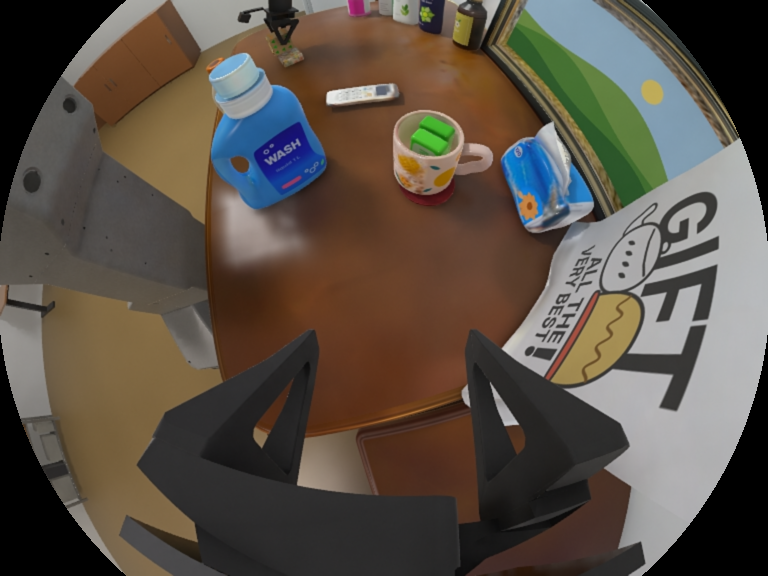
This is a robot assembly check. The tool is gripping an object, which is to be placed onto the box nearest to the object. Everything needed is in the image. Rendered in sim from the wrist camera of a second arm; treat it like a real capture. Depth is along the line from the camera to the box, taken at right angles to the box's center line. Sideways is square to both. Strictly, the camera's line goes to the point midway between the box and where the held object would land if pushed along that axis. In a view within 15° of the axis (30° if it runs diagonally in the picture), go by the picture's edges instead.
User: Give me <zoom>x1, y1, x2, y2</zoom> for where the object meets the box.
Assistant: <zoom>210, 0, 310, 100</zoom>
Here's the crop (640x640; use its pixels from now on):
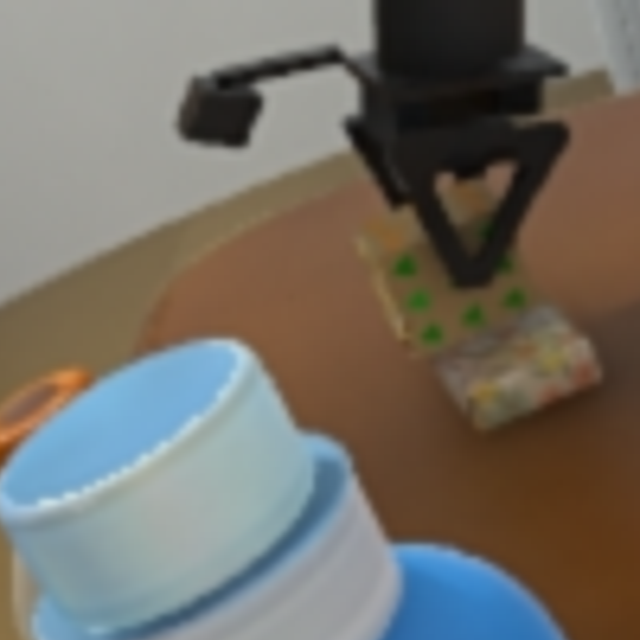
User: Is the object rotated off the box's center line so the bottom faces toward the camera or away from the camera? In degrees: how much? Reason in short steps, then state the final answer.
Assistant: If it were straight, the object would be seen about 66° from end-on
It's seen about 68° from end-on
Its back end leans 68 - 66 = 2° away from the camera, so its bottom points toward the camera
Answer: toward, 2°
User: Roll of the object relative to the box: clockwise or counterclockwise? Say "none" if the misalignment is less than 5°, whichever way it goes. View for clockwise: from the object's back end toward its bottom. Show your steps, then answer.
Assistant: Across its bottom, its midline runs from (404, 342) to (525, 289)
Matched to the box, that would run from (404, 342) to (525, 289)
So it's rolled about 0°
Answer: none
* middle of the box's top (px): (494, 328)
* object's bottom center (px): (464, 315)
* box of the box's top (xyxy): [407, 269, 590, 396]
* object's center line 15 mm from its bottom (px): (454, 288)
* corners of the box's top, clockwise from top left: (407, 318), (520, 269), (590, 342), (466, 396)
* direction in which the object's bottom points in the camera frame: [0.05, 0.20, 0.98]
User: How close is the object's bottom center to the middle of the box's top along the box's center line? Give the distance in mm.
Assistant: Hard to tell at this size: probably 0 to 75 mm. A closer look would help.
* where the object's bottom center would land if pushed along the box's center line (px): (468, 326)
